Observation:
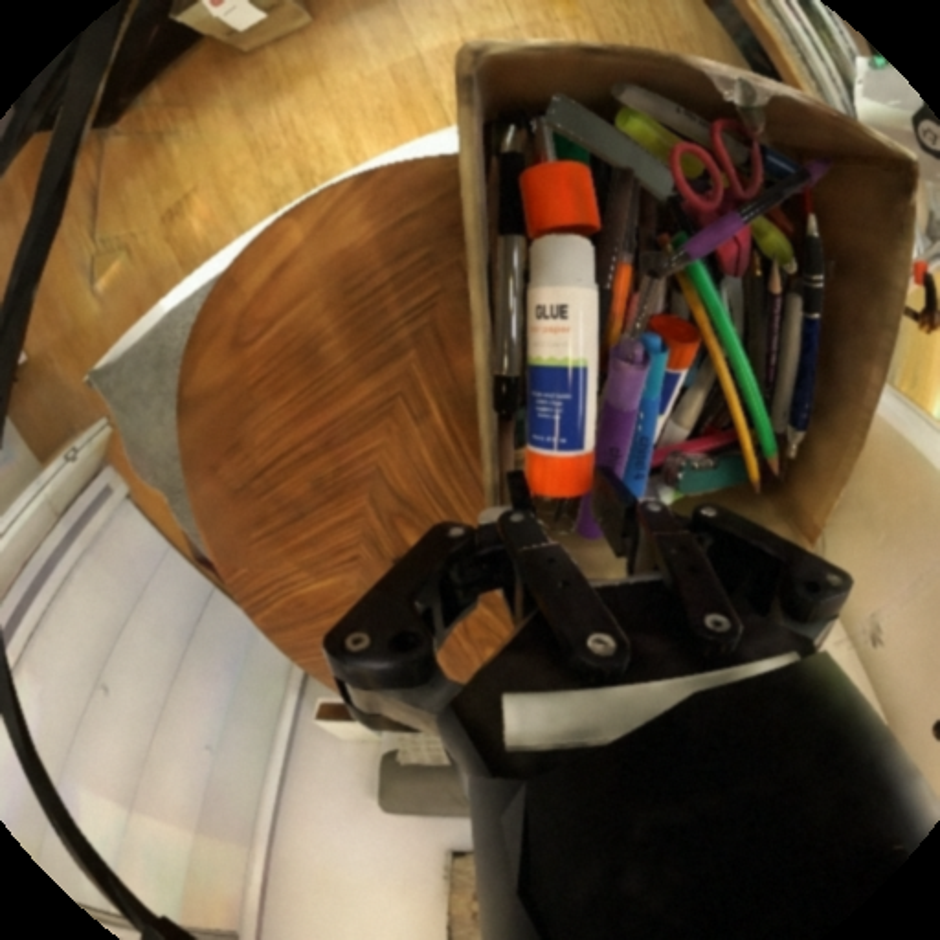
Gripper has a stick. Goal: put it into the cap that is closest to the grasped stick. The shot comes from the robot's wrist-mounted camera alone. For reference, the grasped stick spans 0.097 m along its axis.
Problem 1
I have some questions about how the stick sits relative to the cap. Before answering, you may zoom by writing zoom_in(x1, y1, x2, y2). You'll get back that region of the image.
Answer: zoom_in(480, 170, 760, 450)
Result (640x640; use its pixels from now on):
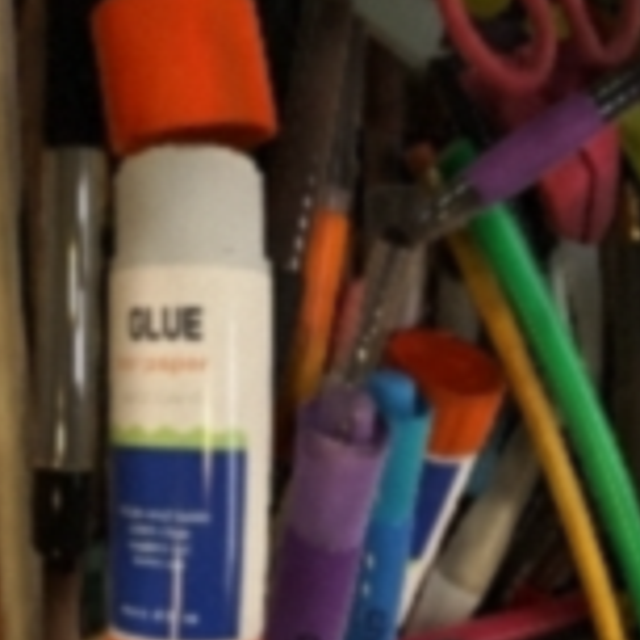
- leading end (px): (187, 161)
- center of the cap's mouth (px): (195, 142)
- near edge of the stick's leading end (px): (183, 141)
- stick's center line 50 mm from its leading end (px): (195, 457)
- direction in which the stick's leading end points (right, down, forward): [-0.03, -0.96, -0.27]
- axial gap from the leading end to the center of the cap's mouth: 3 mm
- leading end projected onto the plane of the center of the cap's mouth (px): (184, 143)
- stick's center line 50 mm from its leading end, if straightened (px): (228, 454)
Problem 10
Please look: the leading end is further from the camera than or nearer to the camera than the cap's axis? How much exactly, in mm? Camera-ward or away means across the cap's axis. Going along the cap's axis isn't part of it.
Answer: Hard to tell from this view: somewhere between 9 mm nearer and 5 mm further. A closer look or another angle would help.
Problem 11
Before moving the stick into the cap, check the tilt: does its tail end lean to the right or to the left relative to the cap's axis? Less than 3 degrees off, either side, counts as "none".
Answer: left
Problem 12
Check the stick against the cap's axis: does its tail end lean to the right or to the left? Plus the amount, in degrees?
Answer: left, 6 degrees
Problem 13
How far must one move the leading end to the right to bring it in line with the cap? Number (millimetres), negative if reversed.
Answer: 2
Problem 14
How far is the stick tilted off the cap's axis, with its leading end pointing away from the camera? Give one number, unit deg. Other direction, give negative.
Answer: 5
